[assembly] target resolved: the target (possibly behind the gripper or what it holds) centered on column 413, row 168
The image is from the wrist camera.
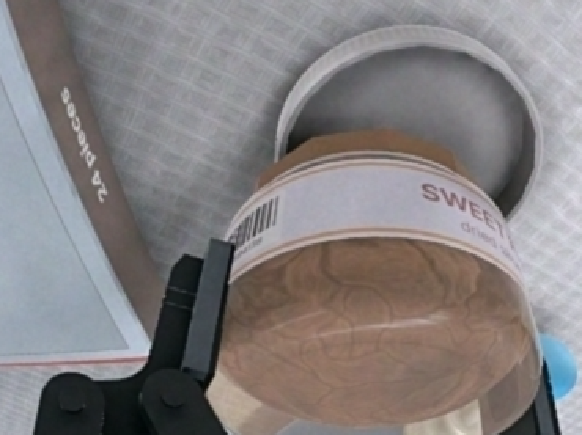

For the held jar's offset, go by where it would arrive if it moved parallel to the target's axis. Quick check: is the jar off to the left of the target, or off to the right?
It's off to the left.
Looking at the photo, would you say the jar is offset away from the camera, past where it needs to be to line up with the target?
Yes
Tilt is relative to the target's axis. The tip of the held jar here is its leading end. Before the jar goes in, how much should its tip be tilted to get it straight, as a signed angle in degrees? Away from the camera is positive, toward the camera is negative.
+5°
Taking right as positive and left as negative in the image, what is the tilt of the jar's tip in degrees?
4°
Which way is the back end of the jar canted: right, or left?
It's canted left.
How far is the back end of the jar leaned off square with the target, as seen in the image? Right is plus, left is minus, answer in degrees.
-4°
